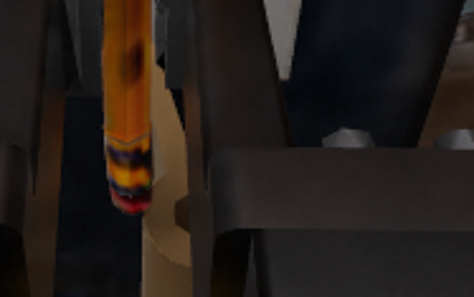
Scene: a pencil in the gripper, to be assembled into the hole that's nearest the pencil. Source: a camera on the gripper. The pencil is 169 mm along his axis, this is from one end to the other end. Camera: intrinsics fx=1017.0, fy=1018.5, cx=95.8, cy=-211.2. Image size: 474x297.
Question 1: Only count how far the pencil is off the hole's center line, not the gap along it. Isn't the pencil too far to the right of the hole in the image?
No

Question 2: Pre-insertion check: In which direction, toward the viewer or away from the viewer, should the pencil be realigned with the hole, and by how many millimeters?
Away from the viewer, 5.6 mm

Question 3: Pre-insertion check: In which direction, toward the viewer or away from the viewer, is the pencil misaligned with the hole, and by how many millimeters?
Toward the viewer, 5.6 mm

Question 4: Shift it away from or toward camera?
Away
